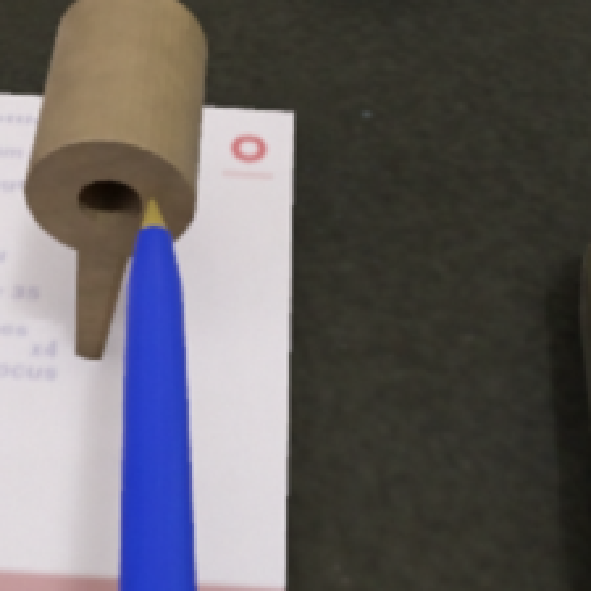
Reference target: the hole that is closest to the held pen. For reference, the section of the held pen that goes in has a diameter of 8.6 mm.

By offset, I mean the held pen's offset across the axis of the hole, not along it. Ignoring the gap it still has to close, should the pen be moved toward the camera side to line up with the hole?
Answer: No
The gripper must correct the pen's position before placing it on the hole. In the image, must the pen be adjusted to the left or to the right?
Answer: To the left
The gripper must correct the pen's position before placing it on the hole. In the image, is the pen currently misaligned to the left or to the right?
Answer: To the right
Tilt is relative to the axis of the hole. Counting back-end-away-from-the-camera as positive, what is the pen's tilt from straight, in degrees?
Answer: -10 degrees
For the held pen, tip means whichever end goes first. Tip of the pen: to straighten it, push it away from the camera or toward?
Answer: Toward
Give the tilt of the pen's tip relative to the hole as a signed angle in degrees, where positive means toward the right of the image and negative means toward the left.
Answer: -4°
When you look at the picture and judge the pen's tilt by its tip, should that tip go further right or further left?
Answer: The tip should go further right.
